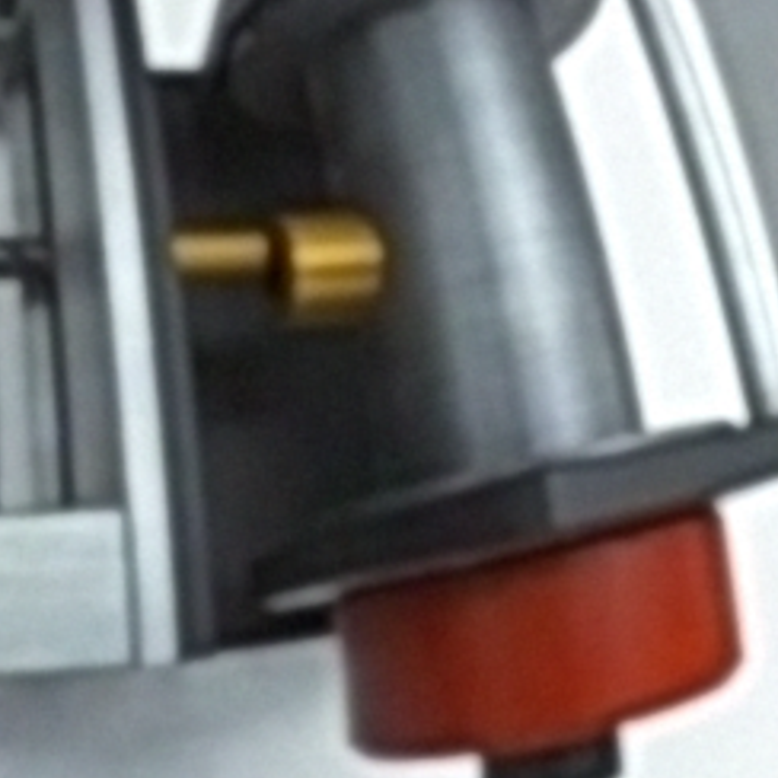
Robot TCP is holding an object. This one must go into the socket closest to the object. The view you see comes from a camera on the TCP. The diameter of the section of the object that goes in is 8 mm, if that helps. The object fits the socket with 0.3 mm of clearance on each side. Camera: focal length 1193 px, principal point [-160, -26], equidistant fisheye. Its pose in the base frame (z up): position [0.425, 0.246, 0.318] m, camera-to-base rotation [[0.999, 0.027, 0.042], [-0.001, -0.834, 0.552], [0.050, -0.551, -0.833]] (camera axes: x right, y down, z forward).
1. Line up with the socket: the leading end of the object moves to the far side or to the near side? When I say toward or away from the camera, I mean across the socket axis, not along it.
Near side

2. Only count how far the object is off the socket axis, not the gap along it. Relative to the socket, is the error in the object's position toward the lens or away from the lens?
Away from the lens

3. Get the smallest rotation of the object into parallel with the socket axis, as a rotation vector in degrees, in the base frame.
[0, -3, -1]

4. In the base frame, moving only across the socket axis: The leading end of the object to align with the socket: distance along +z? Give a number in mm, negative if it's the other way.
2.8

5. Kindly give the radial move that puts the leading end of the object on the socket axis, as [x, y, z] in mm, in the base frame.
[0.0, -4.9, 2.8]

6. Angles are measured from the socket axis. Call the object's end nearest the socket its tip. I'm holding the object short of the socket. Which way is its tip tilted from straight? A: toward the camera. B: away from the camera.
B

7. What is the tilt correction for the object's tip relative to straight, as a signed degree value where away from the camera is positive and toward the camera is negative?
-3°

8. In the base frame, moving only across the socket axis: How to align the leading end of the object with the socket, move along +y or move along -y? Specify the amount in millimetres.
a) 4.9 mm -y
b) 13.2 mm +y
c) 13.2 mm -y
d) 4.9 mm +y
a
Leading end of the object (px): [260, 253]
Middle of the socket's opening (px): [274, 272]
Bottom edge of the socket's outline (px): [275, 298]
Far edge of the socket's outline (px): [264, 273]
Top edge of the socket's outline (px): [274, 246]
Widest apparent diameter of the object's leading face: 44 px
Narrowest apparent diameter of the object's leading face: 18 px
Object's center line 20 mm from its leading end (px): [159, 256]
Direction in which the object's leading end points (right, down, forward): [1.00, 0.04, 0.09]
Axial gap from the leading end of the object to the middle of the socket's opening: 1.0 mm
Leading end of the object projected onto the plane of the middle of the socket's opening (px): [265, 253]
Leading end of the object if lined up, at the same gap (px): [269, 273]
